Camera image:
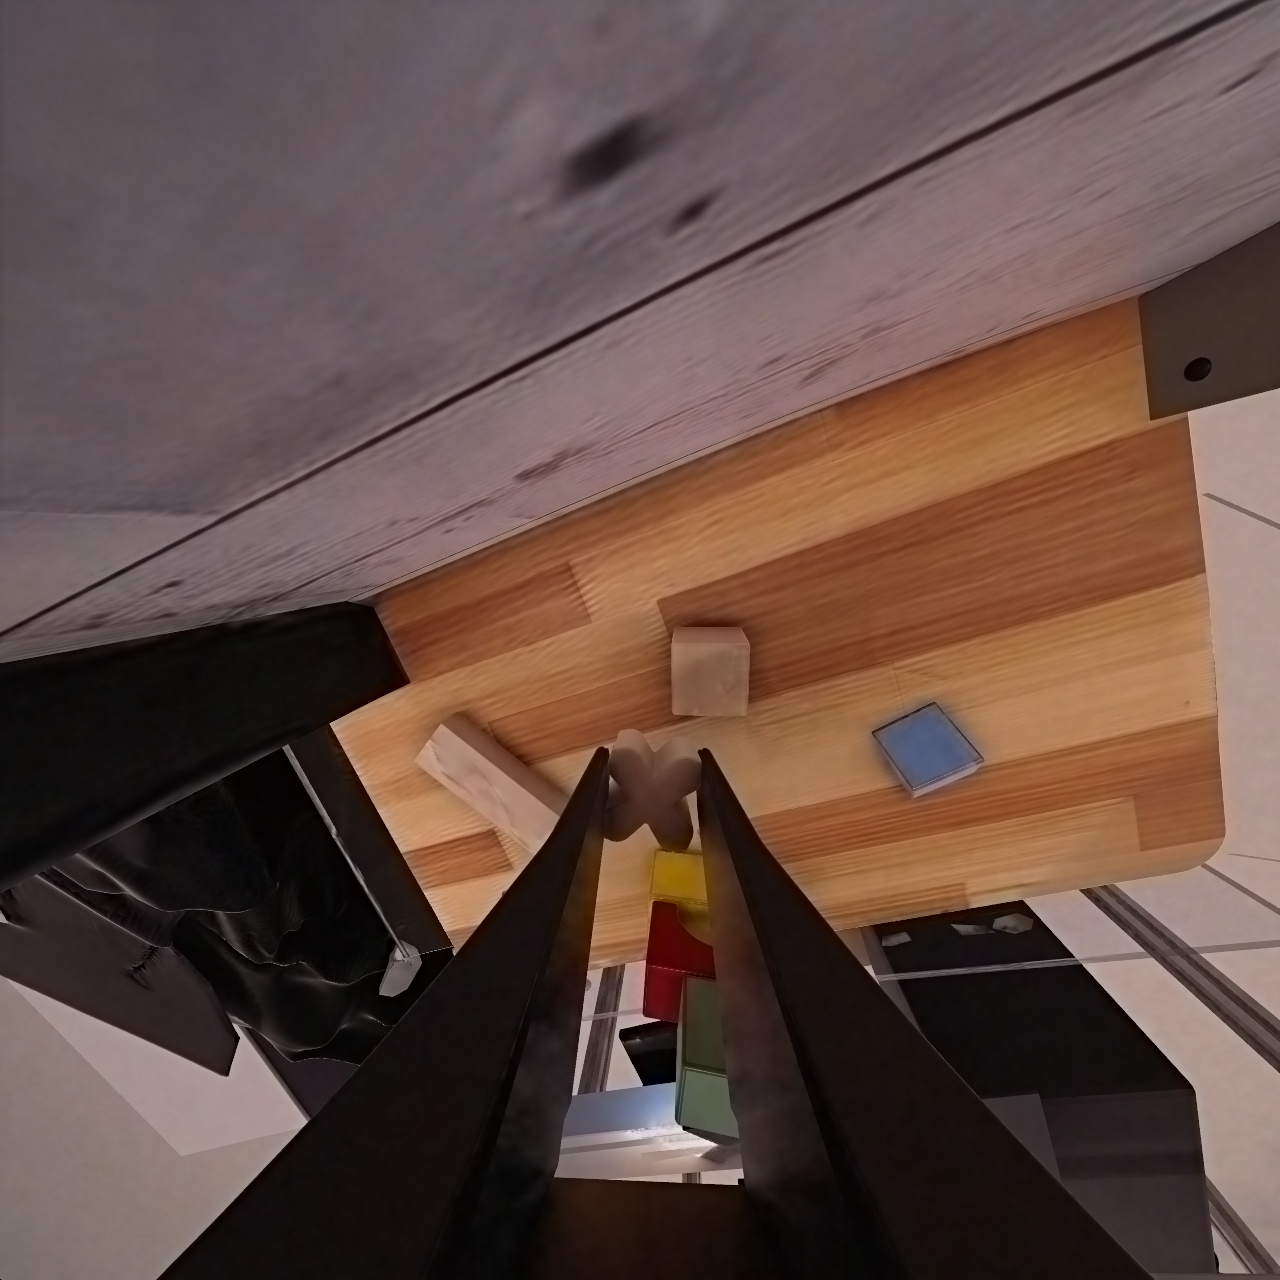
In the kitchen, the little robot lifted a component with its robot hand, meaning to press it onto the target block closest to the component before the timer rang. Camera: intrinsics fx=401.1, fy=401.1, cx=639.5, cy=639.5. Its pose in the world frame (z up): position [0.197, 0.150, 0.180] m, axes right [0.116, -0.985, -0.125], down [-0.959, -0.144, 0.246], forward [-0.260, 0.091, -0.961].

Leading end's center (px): (651, 771)
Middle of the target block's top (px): (709, 681)
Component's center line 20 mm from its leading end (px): (650, 793)
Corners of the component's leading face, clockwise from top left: (617, 725), (696, 738), (684, 816), (605, 803)
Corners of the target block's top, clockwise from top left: (671, 643), (750, 643), (747, 718), (671, 716)
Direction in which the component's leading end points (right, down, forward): [0.04, 0.01, 1.00]
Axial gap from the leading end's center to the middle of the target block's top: 35.1 mm
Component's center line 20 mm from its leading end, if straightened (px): (643, 811)
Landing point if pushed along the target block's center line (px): (659, 722)
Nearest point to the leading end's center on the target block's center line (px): (714, 720)
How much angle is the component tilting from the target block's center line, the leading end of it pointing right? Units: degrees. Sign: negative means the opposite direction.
-5
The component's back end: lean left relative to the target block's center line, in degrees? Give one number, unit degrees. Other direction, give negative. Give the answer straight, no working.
-5
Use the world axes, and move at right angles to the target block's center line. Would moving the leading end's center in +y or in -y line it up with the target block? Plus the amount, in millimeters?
-y, 17.1 mm
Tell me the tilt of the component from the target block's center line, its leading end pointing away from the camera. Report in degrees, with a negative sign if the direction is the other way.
+15
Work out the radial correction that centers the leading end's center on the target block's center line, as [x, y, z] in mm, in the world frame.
[21.0, -17.1, 0.0]
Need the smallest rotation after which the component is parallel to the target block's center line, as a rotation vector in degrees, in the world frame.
[-3, -16, 0]
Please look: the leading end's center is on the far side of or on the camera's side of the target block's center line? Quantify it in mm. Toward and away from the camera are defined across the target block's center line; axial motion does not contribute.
Far side, 19.2 mm
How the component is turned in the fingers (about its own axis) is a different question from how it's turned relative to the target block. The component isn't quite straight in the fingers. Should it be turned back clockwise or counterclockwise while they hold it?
It should be turned back counterclockwise, 8 degrees.
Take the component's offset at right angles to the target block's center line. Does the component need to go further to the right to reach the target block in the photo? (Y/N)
Y
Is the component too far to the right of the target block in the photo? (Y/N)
N
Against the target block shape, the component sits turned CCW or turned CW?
CW
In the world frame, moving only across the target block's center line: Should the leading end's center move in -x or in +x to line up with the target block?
+x
